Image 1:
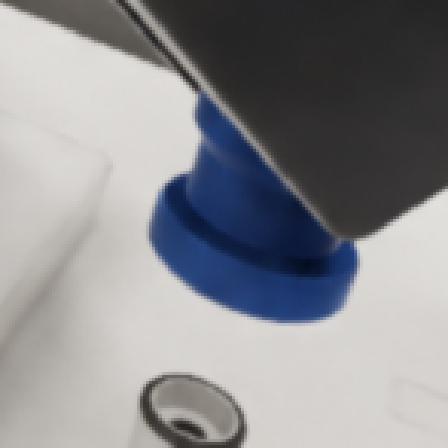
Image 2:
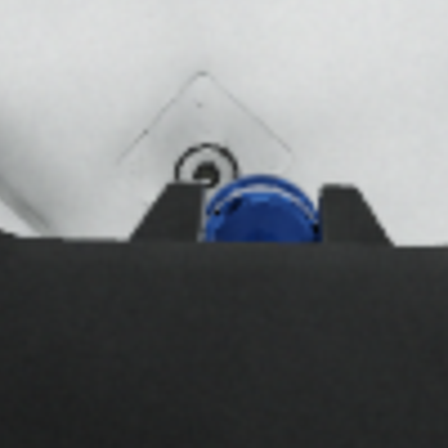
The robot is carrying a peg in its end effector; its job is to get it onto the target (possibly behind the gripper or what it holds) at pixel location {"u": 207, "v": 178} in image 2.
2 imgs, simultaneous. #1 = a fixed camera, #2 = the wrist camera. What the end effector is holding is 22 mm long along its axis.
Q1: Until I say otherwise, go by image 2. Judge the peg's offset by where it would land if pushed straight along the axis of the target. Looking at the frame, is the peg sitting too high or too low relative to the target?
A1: Too low
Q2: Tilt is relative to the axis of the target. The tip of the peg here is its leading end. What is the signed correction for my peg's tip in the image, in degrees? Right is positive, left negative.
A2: -3°
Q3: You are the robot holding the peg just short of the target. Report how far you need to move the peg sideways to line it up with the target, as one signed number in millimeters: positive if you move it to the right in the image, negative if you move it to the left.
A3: -5.9 mm
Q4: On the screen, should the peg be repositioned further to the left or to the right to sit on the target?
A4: It should be repositioned further to the left.
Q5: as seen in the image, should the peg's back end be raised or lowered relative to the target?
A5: it should be lowered.
